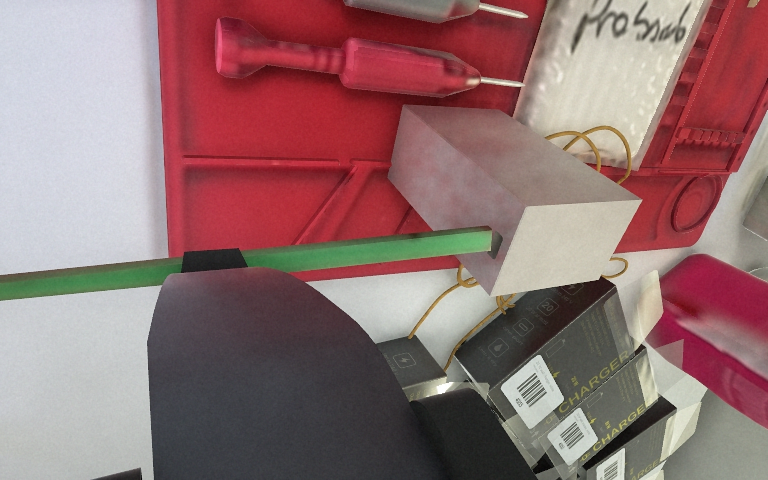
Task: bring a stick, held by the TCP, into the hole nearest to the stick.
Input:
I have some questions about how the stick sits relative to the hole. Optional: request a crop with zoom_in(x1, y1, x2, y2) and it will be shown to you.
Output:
zoom_in(410, 130, 590, 310)
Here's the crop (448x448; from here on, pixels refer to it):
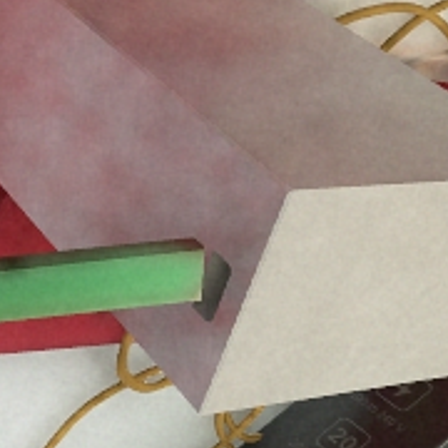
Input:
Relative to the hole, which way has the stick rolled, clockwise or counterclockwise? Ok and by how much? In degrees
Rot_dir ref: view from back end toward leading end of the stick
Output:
counterclockwise, 4.5°
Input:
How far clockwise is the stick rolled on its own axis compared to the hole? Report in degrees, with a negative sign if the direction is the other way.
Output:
-4.5
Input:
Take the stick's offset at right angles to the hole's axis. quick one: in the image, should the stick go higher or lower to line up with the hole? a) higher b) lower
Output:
b
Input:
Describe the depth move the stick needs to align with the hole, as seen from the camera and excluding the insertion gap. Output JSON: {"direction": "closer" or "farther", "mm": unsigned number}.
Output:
{"direction": "farther", "mm": 5}
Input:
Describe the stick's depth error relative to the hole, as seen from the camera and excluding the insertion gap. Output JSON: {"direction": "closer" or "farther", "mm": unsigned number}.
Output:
{"direction": "closer", "mm": 5}
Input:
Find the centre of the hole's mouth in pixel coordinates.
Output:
[212, 287]
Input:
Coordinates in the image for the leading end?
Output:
[203, 272]
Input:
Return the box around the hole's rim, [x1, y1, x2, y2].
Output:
[192, 249, 233, 326]
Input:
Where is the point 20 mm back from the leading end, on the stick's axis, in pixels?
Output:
[47, 288]
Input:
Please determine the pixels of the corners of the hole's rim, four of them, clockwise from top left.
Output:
[213, 249], [233, 268], [210, 326], [192, 306]
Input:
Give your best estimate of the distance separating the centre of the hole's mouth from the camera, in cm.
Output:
14.0 cm
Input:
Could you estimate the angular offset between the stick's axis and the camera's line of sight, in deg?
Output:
51.6°
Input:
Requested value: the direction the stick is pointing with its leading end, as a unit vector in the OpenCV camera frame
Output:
[0.90, -0.08, 0.43]
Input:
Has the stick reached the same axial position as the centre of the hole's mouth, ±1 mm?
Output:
no
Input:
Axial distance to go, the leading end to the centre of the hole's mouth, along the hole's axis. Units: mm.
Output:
5 mm
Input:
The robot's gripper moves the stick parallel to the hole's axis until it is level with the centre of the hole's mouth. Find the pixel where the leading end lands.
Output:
[241, 268]
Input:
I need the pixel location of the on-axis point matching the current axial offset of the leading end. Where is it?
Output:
[175, 291]
